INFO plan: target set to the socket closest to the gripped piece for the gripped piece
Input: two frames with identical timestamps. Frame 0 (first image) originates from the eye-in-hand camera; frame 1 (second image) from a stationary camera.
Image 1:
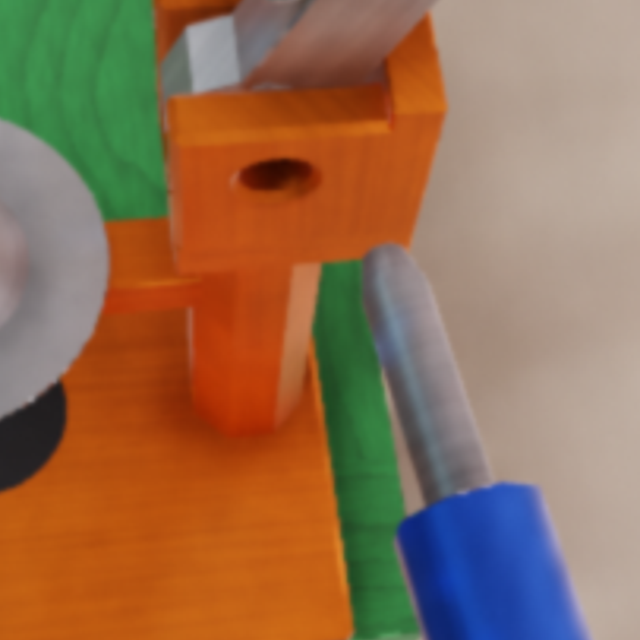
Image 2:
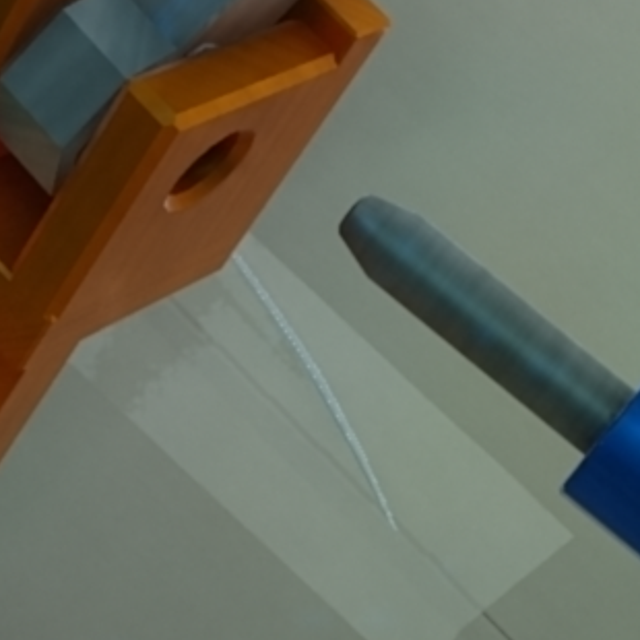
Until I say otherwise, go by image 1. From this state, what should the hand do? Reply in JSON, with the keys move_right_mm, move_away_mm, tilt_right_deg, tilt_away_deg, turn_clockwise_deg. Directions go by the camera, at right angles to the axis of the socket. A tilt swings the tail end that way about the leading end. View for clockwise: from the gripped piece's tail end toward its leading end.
{"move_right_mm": -8.2, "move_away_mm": -1.2, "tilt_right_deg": -7, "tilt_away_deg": 2, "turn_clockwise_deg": 0}
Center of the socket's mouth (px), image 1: x=275, y=180
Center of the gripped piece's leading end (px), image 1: x=382, y=251
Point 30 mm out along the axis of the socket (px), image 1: x=323, y=511
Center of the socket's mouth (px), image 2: x=209, y=168
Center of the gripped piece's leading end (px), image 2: x=351, y=211
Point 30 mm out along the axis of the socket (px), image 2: x=505, y=478
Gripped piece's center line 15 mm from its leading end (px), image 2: x=510, y=341
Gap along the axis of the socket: 7.7 mm
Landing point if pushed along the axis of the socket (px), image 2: x=280, y=137
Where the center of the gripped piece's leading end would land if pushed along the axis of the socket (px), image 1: x=368, y=172

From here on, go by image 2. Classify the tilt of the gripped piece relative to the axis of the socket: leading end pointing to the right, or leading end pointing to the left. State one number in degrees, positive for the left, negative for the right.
7

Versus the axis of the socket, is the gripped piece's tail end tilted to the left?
No
